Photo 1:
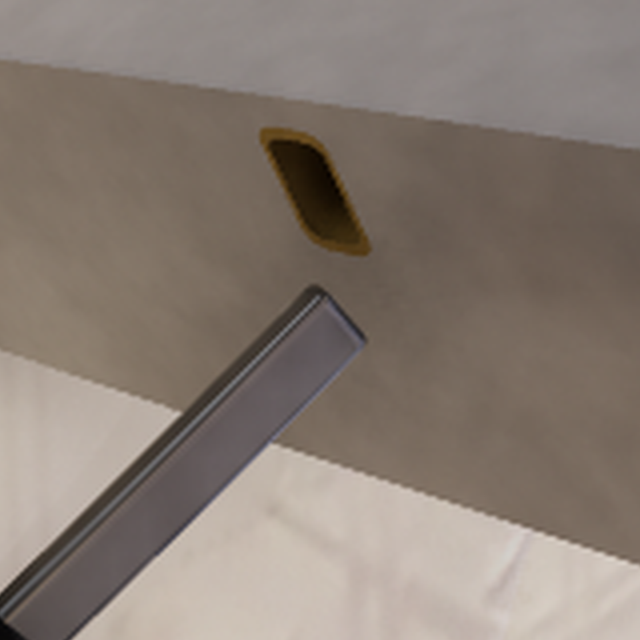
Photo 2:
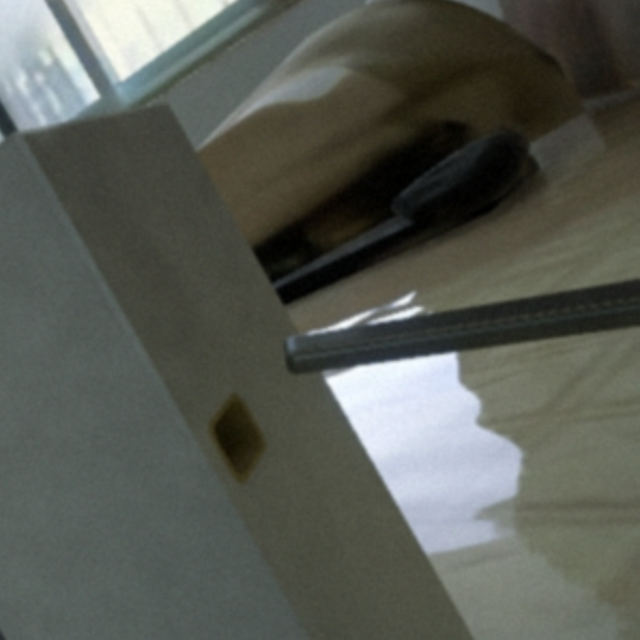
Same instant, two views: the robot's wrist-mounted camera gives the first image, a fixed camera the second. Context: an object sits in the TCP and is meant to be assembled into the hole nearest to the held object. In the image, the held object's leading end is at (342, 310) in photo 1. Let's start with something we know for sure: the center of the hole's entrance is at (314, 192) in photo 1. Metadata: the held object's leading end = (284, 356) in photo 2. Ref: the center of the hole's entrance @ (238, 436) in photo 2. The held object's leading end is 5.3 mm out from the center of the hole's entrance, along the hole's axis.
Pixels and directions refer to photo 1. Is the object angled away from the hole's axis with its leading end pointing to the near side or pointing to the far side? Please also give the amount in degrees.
Near side, 22°
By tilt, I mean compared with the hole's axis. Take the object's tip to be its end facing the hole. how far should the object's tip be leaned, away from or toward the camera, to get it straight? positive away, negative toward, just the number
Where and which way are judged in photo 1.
+22°
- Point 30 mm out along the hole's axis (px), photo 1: (15, 496)
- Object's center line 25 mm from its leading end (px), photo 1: (76, 578)
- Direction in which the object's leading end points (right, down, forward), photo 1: [0.71, -0.71, 0.03]
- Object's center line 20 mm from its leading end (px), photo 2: (580, 311)
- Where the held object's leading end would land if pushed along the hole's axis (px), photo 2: (229, 378)
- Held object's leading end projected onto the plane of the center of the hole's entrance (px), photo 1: (389, 259)
